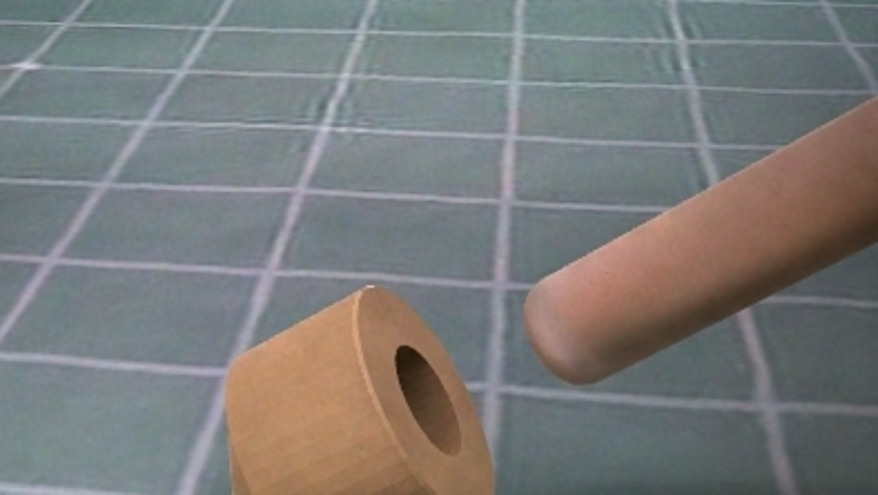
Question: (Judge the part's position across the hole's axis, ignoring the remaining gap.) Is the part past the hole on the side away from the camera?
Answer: Yes

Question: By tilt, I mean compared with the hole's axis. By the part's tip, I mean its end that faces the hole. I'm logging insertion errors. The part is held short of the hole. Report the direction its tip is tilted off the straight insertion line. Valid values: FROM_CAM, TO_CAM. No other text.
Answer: FROM_CAM

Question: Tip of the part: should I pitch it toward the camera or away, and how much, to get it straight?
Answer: Toward, 5.4°

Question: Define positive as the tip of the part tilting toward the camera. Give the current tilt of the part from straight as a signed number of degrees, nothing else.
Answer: -5.4
